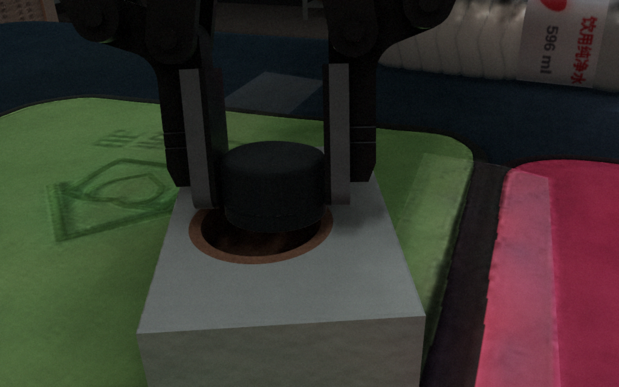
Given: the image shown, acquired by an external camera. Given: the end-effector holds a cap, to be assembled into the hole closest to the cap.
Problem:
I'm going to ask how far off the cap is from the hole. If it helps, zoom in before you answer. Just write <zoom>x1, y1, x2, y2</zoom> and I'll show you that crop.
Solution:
<zoom>120, 80, 420, 380</zoom>
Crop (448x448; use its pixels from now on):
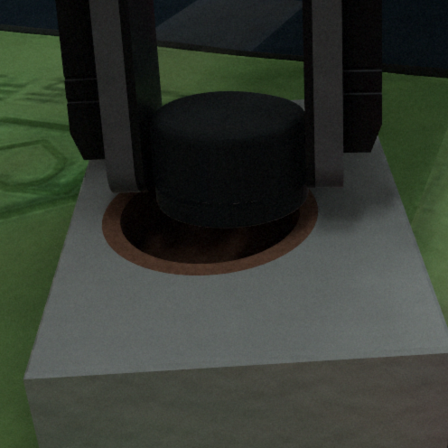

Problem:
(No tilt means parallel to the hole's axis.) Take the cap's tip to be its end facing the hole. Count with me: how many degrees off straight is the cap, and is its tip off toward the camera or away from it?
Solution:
7 degrees, toward the camera.

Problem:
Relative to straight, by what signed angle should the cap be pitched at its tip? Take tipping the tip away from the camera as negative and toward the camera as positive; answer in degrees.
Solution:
-7°

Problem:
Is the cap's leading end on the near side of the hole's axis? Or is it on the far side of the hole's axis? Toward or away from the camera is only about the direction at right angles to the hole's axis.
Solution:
Near side

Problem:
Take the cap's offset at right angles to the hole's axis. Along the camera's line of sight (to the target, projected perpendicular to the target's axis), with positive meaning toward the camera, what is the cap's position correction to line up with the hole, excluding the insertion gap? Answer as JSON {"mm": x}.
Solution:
{"mm": -1.2}
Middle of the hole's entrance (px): (210, 211)
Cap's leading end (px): (233, 197)
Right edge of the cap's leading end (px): (308, 193)
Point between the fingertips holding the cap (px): (229, 145)
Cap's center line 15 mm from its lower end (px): (229, 124)
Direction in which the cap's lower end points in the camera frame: [0.02, 0.93, 0.38]
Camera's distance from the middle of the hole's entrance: 16.4 cm
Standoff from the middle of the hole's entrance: 3.5 mm
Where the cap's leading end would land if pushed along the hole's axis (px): (234, 213)
